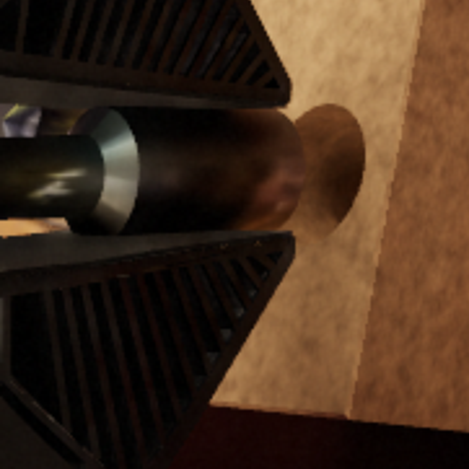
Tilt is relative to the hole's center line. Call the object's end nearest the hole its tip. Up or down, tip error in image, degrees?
Up 13°
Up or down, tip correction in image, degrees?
Down 13°
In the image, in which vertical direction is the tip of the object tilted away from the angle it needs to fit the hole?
Up
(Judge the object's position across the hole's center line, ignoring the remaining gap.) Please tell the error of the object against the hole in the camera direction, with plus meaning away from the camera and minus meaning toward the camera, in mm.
-6 mm
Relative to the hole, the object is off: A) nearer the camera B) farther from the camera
A
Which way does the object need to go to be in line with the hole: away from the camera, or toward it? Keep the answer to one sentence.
It needs to go away from the camera.
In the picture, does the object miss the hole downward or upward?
It misses downward in the picture.
